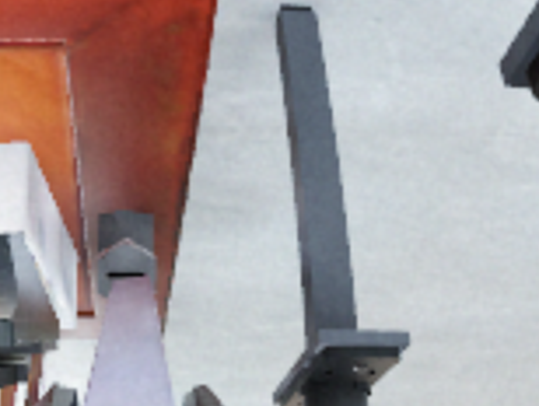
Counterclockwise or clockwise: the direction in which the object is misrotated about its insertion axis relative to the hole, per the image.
counterclockwise
